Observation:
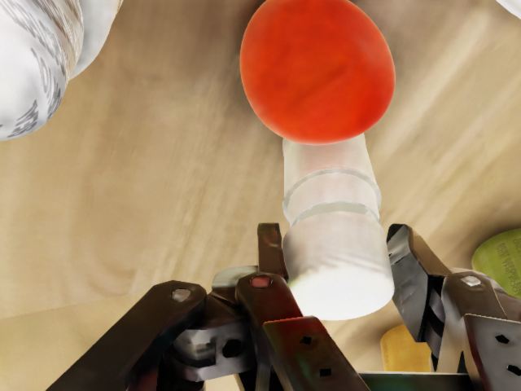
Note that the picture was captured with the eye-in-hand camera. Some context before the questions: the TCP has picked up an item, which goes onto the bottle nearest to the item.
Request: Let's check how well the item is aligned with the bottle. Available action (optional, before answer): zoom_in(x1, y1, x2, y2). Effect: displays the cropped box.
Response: zoom_in(250, 160, 420, 330)
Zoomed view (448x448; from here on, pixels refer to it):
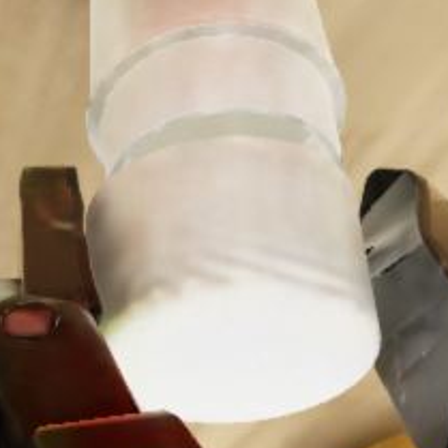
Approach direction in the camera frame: [0.01, -0.70, 0.71]
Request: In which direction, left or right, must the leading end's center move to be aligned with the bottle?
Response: Right
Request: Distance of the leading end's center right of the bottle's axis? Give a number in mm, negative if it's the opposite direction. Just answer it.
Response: -1.1
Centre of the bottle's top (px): (225, 191)
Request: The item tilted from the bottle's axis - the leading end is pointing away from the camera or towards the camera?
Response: Towards
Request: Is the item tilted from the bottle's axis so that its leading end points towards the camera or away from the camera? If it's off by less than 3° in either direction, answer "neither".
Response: Towards
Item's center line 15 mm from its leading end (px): (233, 326)
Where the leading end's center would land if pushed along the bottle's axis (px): (216, 194)
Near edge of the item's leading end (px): (209, 136)
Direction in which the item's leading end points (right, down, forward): [-0.02, -0.77, 0.63]
